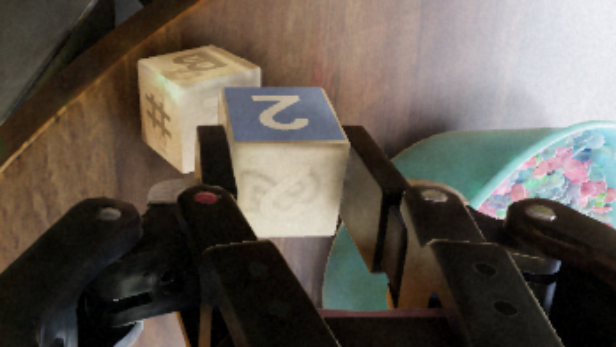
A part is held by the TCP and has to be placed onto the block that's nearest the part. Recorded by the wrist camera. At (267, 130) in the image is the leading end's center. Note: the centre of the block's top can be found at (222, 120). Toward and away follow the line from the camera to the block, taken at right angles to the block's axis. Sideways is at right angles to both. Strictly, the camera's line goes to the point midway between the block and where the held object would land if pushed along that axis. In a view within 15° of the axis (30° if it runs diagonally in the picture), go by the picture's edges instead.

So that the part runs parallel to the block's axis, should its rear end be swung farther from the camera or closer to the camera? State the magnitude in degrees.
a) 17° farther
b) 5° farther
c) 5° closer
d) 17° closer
a

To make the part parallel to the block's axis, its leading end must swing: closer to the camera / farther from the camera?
Closer

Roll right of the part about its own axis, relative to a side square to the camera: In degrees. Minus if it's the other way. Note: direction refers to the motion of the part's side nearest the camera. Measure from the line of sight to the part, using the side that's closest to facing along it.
19

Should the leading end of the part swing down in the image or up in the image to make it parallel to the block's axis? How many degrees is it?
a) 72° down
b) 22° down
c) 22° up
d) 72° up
b

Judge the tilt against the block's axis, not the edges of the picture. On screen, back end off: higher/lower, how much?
Lower, 22°

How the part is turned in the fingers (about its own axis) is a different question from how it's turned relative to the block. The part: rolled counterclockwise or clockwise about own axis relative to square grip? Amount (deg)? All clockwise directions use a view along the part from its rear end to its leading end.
0°

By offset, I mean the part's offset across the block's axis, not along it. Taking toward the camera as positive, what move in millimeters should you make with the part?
3.4 mm

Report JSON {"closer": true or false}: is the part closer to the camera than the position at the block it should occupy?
{"closer": false}

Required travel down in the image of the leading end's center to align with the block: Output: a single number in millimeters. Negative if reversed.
4.4

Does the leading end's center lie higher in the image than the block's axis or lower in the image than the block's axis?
Higher

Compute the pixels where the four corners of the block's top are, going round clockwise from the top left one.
(178, 85), (262, 66), (261, 151), (182, 175)

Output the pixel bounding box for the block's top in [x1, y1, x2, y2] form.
[178, 66, 262, 175]

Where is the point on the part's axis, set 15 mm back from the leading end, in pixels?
(275, 159)

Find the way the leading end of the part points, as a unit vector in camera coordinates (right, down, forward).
[-0.05, -0.47, 0.88]

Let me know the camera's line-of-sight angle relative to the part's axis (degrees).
33

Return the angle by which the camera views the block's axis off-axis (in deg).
39

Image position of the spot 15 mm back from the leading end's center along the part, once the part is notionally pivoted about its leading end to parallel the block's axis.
(299, 149)

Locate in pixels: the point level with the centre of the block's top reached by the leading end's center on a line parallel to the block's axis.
(237, 112)

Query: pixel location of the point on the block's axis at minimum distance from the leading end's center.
(251, 138)
